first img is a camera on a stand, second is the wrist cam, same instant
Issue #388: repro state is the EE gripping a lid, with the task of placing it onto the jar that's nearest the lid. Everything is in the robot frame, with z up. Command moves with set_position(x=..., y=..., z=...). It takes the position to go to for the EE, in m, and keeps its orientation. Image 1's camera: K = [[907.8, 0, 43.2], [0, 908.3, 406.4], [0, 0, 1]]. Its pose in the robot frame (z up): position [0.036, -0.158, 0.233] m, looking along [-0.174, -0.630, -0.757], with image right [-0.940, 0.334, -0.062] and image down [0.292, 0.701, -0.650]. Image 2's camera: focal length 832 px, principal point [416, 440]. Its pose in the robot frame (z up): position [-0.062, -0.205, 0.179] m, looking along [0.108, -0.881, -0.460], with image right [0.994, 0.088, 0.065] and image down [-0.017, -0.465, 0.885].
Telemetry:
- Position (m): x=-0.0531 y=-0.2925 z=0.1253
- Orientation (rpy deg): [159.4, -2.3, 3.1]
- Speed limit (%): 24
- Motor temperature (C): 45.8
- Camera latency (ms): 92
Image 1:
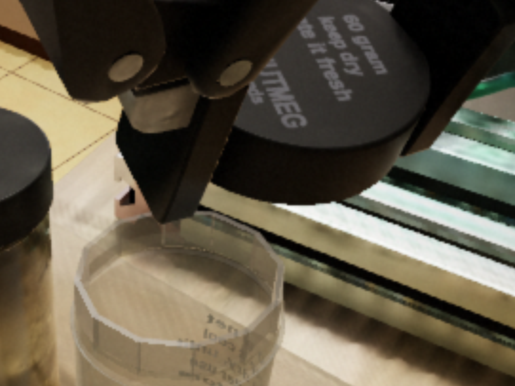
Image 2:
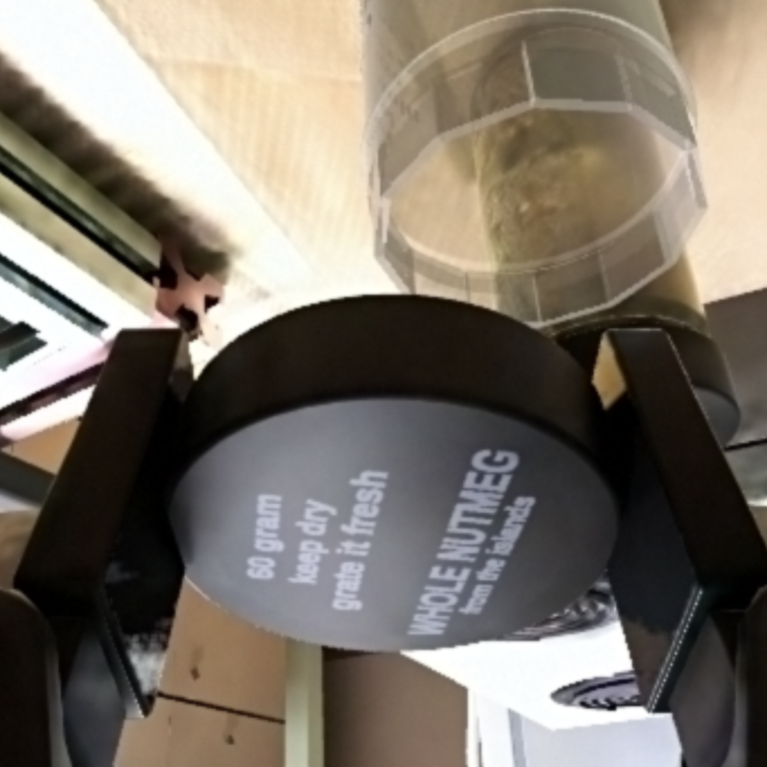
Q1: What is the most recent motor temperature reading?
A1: 45.8 C
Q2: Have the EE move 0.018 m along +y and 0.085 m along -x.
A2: set_position(x=-0.1381, y=-0.2745, z=0.1253)
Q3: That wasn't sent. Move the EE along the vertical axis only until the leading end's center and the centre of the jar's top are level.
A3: set_position(x=-0.0531, y=-0.2925, z=0.0947)
